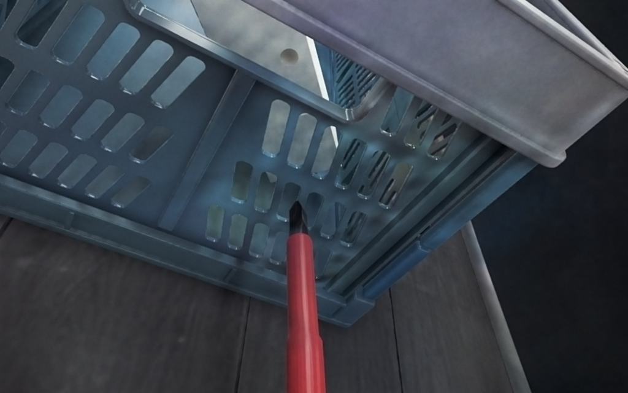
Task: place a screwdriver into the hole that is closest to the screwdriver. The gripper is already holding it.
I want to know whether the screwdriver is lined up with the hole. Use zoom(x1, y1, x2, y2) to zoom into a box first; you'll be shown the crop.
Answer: zoom(170, 10, 470, 310)
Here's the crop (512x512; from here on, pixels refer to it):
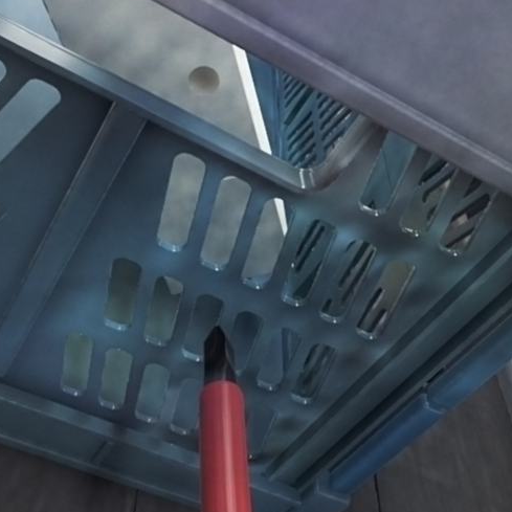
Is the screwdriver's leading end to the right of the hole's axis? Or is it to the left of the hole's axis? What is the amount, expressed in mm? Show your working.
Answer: Leading end at (217, 327), hole at (203, 81)
Gap along the axis ≈ 84.4 mm
Pushed straight in, it lands at (203, 89)
Its miss has a component of 0.6 px to the left
Scale that way ≈ 3.92 px/mm
Offset = 0.6 / 3.92 = 0.2 mm
Final answer: Left, 0.2 mm
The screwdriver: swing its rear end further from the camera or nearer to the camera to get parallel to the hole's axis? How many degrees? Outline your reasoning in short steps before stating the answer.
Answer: If it were straight, the screwdriver would be seen about 46° from end-on
It's seen about 47° from end-on
Its rear end leans 47 - 46 = 1° further from the camera, so its leading end points nearer to the camera
Final answer: Nearer, 1°
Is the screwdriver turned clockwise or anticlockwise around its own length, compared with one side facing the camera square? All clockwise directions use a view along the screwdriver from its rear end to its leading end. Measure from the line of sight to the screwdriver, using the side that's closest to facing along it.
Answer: Anticlockwise
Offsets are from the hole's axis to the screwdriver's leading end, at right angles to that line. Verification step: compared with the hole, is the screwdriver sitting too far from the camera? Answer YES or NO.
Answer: YES
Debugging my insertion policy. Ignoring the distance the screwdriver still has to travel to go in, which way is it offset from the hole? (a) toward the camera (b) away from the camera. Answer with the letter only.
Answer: b
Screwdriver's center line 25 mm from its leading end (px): (222, 441)
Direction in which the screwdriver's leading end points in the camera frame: [-0.06, -0.72, 0.69]
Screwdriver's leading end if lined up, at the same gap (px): (218, 318)
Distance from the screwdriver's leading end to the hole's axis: 2.2 mm
